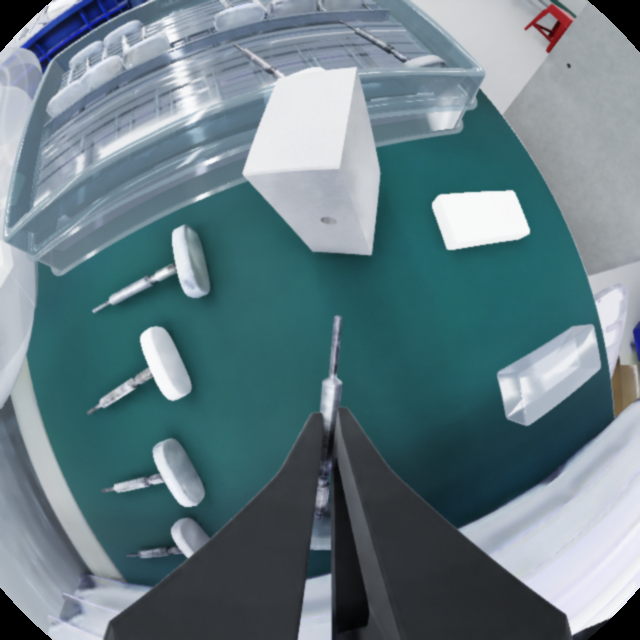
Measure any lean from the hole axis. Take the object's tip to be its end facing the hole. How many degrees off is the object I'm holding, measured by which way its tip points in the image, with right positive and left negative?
-4°
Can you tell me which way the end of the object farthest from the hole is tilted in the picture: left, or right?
Right
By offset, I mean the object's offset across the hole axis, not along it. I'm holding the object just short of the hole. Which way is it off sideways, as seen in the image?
Right.
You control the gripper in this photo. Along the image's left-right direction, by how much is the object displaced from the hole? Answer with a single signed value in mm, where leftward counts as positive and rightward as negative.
-7.6 mm
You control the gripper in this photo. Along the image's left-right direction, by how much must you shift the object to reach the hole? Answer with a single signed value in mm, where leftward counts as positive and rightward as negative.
+7.6 mm
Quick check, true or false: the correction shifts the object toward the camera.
False
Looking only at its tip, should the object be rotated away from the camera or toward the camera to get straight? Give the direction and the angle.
Away from the camera, 11°
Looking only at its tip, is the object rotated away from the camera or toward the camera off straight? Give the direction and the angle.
Toward the camera, 11°
